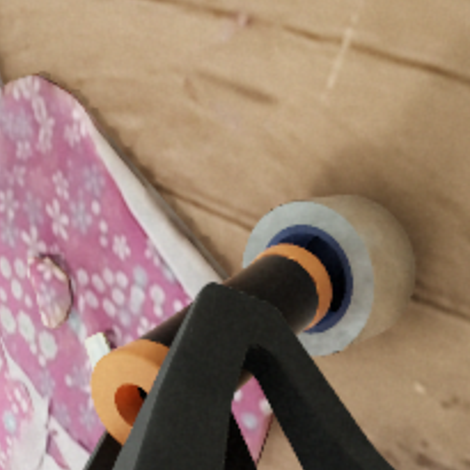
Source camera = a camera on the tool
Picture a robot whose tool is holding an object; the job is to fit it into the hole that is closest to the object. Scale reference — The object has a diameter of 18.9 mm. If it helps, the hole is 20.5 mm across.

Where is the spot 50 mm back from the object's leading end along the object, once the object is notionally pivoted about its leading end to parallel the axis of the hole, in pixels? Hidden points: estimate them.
(124, 333)
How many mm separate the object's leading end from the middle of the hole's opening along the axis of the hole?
3 mm
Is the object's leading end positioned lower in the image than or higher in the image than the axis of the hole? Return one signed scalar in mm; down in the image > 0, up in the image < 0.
1
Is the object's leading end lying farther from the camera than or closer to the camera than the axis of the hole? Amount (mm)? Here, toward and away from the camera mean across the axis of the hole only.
farther, 2 mm
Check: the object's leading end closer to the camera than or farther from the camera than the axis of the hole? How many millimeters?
farther, 2 mm
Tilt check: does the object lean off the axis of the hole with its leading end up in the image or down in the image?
up
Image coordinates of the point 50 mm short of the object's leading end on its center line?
(160, 388)
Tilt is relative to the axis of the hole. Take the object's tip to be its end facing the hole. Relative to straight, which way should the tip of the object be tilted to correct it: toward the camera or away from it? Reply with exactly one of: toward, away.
toward
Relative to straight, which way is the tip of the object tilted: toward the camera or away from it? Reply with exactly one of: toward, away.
away
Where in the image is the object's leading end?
(291, 285)
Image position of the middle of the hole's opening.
(304, 279)
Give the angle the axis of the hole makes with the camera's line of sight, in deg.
34°
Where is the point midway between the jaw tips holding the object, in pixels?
(207, 331)
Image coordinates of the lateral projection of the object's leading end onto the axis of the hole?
(296, 281)
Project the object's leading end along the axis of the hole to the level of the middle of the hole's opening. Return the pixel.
(299, 283)
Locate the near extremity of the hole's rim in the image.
(343, 268)
